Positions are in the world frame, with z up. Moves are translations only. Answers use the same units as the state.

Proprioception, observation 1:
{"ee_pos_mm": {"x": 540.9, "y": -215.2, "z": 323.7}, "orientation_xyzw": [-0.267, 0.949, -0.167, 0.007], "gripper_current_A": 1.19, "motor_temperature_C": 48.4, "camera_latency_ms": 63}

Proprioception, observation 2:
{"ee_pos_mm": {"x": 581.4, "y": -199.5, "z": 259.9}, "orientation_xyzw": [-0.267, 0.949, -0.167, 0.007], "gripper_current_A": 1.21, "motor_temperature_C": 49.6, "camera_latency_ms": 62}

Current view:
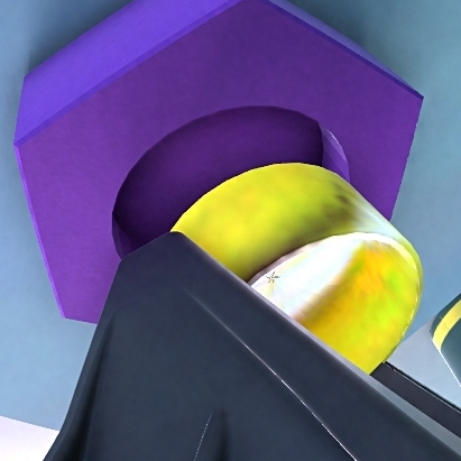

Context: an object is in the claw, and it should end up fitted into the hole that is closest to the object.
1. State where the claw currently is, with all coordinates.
{"x": 581.4, "y": -199.5, "z": 259.9}
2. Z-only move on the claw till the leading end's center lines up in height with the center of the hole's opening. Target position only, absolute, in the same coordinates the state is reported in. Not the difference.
{"x": 581.4, "y": -199.5, "z": 254.1}
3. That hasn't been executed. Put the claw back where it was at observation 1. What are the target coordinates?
{"x": 540.9, "y": -215.2, "z": 323.7}
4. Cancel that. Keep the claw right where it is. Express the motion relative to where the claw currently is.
{"x": 0.0, "y": 0.0, "z": 0.0}
